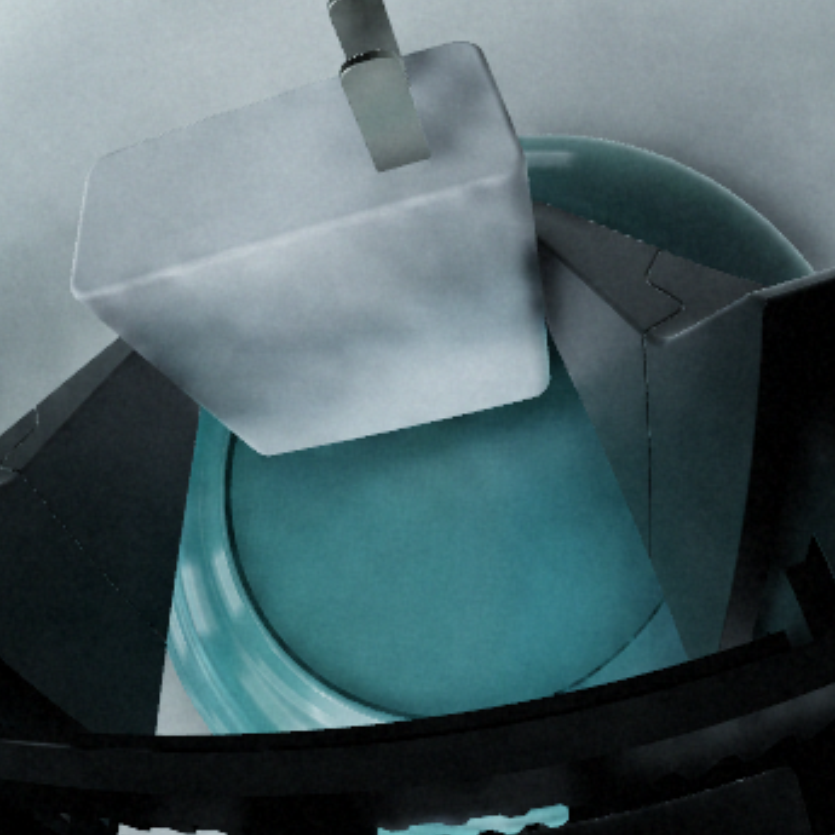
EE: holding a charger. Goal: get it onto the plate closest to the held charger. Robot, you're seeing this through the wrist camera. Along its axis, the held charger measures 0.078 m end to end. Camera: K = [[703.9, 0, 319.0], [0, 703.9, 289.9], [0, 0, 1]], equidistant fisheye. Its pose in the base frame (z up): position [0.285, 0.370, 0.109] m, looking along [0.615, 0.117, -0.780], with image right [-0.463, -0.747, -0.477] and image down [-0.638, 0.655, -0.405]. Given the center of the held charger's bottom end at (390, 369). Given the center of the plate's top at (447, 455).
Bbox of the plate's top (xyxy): [211, 203, 744, 745]
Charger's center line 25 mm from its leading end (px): (355, 306)
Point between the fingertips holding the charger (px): (340, 285)
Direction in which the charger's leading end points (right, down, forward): [0.32, 0.51, 0.80]
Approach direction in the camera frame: [0.48, 0.40, 0.78]
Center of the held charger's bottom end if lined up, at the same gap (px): (431, 445)
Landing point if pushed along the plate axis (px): (408, 383)

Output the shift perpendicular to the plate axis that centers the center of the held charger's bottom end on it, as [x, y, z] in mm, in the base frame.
[-17.9, 2.3, 0.0]

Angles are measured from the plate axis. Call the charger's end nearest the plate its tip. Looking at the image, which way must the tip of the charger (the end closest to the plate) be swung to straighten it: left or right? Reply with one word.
right

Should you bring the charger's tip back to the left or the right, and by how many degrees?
The right, 10°

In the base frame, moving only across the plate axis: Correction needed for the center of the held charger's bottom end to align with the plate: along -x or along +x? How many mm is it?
17.9 mm -x

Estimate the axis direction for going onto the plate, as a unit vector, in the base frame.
[0.00, 0.00, -1.00]

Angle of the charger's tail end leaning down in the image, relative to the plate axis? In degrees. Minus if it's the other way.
-5

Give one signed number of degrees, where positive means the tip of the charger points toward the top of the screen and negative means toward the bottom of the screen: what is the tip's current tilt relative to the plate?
-5

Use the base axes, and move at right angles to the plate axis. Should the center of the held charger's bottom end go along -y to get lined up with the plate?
No

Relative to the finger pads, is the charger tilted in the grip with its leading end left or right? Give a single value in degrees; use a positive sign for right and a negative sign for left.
0

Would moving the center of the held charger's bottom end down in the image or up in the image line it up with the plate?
Down

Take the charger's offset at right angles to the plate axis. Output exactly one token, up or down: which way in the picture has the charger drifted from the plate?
up
